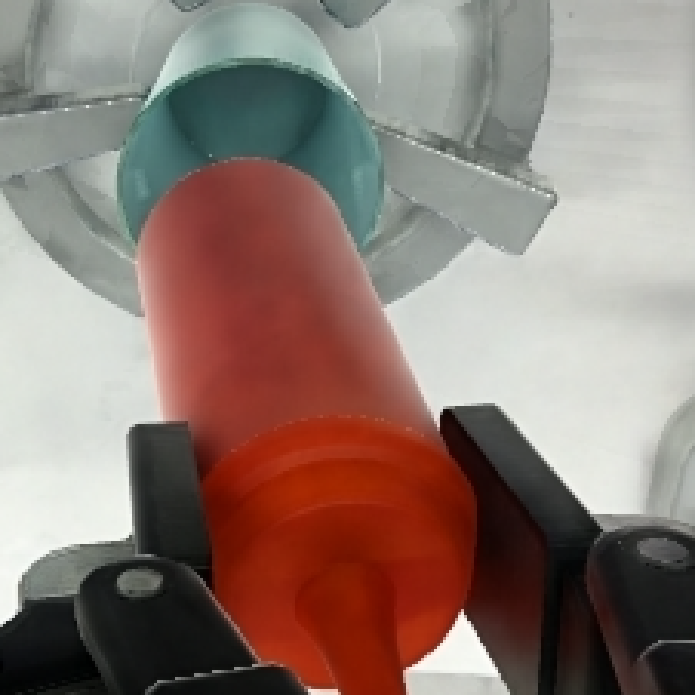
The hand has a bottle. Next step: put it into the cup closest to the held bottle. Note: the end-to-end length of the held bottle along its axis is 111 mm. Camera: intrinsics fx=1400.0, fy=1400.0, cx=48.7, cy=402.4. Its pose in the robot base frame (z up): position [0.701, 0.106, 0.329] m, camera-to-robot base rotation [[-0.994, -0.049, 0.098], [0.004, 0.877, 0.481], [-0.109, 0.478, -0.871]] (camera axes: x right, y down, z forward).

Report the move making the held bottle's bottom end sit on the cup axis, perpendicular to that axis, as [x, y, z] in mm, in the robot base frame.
[-1.7, -0.9, 0.0]

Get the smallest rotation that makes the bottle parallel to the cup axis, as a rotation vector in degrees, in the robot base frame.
[2, 7, 0]

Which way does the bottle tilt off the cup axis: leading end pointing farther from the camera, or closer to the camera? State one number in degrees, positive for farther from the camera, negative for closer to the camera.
-2.2

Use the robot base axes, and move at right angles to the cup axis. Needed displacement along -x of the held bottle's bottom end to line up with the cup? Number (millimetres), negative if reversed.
1.7

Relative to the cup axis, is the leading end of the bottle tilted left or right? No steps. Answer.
Left

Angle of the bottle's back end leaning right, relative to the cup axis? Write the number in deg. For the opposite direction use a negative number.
6.4
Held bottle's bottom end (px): (240, 254)
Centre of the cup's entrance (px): (248, 189)
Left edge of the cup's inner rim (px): (121, 196)
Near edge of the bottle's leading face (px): (237, 155)
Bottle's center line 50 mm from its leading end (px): (286, 405)
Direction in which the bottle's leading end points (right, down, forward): [-0.01, -0.50, 0.86]
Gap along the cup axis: 29.0 mm
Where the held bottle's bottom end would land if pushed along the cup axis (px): (239, 194)
